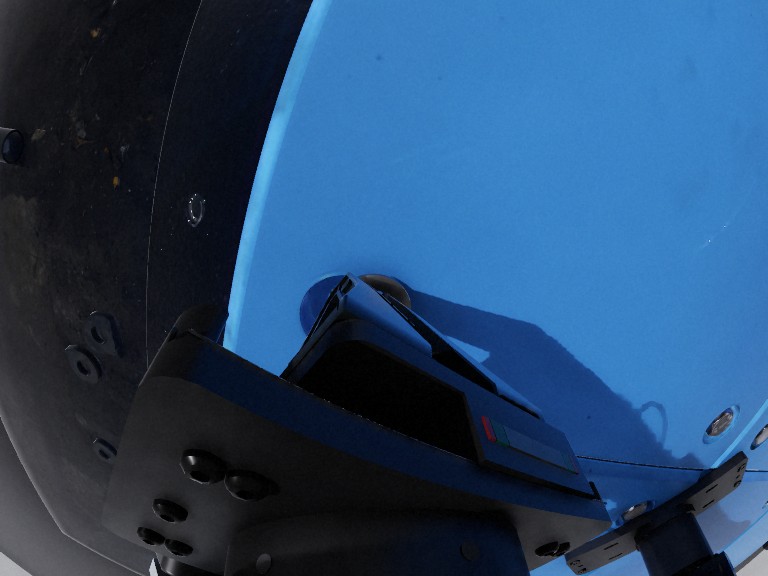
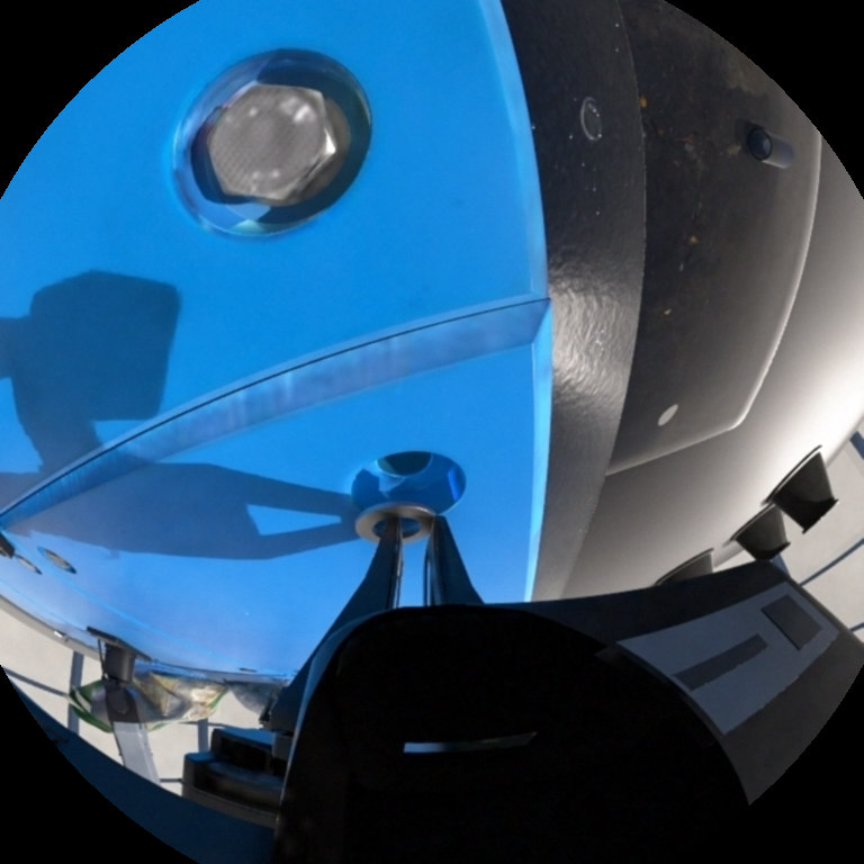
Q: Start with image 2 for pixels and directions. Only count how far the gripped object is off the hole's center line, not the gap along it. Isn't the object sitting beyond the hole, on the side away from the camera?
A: Yes
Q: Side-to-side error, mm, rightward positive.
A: -5.9 mm
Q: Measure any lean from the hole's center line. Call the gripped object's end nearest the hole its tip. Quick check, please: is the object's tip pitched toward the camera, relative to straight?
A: Yes
